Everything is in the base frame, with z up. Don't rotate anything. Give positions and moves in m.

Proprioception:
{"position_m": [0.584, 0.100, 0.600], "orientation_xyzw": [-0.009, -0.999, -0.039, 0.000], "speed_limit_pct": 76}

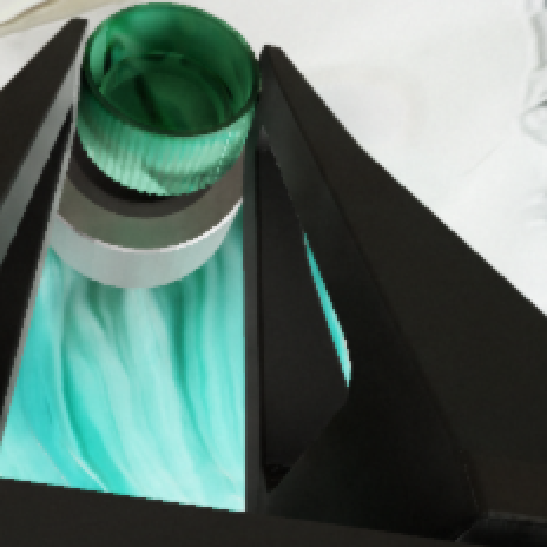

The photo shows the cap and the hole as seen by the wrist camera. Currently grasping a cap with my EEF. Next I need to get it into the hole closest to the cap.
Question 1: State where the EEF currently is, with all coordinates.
[0.584, 0.100, 0.600]
